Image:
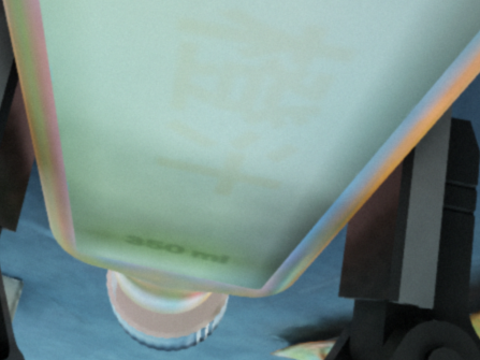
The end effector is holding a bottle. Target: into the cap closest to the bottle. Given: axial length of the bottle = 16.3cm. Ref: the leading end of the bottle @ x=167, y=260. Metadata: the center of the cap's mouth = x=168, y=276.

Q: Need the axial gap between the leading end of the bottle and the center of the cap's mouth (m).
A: 0.0132

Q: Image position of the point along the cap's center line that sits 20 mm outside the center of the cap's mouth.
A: x=166, y=250

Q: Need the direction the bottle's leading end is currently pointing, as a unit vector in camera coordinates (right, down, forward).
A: [-0.07, 0.50, 0.86]

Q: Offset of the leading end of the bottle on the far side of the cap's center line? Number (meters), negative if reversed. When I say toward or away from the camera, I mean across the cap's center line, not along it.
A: -0.0001

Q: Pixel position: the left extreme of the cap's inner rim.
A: x=110, y=278

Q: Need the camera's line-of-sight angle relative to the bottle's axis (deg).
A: 21

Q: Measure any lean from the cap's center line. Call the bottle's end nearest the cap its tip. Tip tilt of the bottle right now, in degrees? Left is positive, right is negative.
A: +6°

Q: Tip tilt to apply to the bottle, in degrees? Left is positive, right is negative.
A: -6°

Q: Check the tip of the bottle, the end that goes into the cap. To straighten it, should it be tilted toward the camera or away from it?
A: Toward the camera

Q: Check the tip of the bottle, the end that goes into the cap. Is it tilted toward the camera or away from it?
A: Away from it

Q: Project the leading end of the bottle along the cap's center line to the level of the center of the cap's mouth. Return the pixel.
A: x=167, y=276
